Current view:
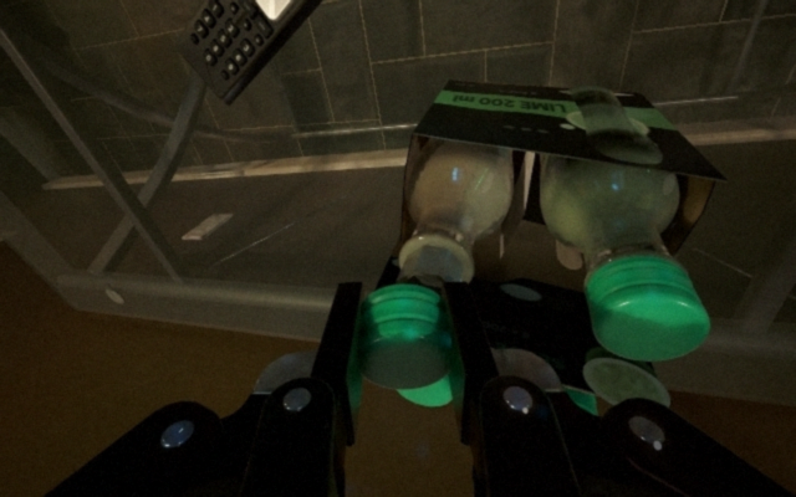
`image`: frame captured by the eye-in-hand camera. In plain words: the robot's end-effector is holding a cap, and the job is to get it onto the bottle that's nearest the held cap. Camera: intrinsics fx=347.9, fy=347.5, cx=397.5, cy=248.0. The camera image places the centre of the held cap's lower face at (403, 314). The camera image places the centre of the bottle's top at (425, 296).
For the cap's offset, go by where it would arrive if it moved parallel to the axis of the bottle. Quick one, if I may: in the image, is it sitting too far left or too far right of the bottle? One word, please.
left
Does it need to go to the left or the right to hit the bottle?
right
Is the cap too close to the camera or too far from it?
Too close
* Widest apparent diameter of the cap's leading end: 90 px
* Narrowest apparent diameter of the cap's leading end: 58 px
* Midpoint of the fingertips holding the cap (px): (403, 306)
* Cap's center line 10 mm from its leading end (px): (403, 343)
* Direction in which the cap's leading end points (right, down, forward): [0.01, -0.64, 0.77]
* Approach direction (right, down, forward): [0.28, -0.59, 0.75]
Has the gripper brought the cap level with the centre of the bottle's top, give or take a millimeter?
No
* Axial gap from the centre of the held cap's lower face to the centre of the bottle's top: 10.9 mm
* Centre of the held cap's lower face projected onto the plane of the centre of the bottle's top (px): (412, 288)
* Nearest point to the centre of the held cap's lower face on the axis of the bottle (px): (417, 322)
